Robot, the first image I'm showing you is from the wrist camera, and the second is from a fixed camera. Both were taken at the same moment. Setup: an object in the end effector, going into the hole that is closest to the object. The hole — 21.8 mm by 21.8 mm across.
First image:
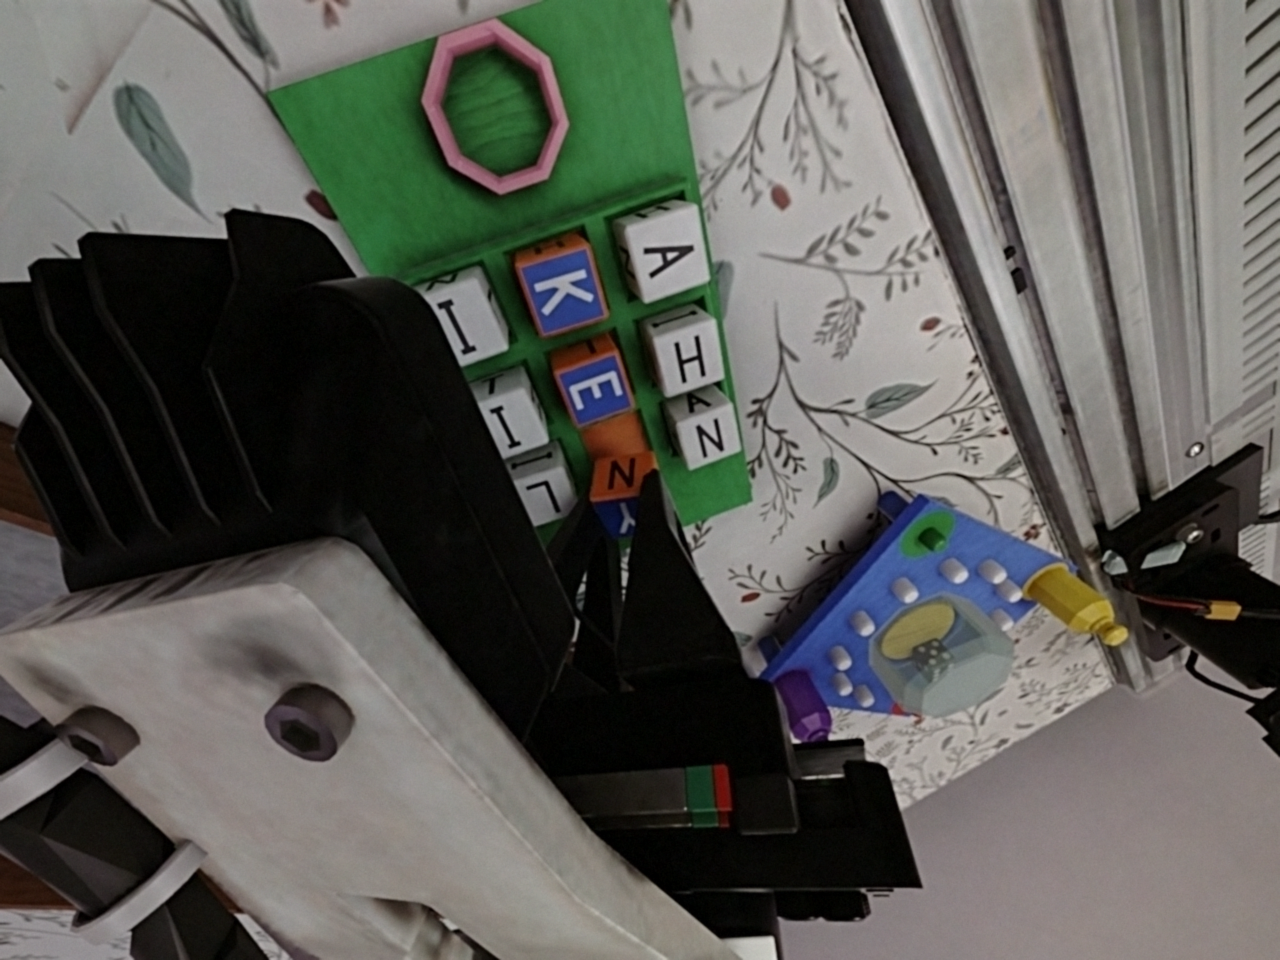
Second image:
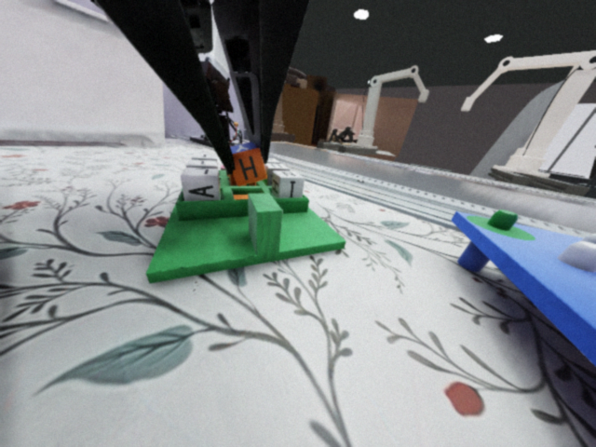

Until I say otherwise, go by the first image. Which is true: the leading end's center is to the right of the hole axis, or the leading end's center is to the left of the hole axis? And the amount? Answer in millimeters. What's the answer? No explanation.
0.7 mm right
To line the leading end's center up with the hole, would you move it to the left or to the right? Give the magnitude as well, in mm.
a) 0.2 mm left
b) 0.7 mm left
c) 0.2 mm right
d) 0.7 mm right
b
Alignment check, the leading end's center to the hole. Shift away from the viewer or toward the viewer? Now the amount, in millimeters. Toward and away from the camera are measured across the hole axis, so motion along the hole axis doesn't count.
4.5 mm toward
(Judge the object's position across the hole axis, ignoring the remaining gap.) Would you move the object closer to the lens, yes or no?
Yes
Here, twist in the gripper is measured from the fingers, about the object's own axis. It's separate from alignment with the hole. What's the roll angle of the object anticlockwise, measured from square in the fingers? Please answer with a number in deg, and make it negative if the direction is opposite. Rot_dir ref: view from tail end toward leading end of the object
-8
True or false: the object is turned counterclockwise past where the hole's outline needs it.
False
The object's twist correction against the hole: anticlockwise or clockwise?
The twist correction is anticlockwise.
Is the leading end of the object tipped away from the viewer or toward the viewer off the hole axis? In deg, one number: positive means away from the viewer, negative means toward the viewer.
-5
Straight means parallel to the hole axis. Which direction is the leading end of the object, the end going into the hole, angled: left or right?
right
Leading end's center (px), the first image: [631, 475]
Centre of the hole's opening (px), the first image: [618, 448]
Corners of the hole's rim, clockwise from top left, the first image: [576, 432], [640, 408], [656, 462], [597, 484]
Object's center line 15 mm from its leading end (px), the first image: [628, 506]
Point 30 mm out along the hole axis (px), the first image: [636, 494]
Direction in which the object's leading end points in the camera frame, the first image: [0.04, -0.68, 0.73]
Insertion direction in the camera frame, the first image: [-0.23, -0.53, 0.82]
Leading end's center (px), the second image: [250, 177]
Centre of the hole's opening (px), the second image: [248, 193]
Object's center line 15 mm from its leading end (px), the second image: [243, 155]
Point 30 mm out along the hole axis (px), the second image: [248, 149]
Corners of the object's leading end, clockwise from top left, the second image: [235, 176], [261, 169], [268, 179], [237, 187]
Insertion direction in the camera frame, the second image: [-0.12, 0.88, 0.47]
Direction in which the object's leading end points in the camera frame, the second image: [0.13, 0.76, 0.63]
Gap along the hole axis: 12.7 mm
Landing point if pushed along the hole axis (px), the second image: [251, 195]
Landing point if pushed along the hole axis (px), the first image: [623, 457]
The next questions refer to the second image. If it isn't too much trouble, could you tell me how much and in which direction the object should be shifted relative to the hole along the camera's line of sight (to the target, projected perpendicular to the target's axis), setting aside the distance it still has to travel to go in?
4.2 mm away from the camera
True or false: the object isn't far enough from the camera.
True
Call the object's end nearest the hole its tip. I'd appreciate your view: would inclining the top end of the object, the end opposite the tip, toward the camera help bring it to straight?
No
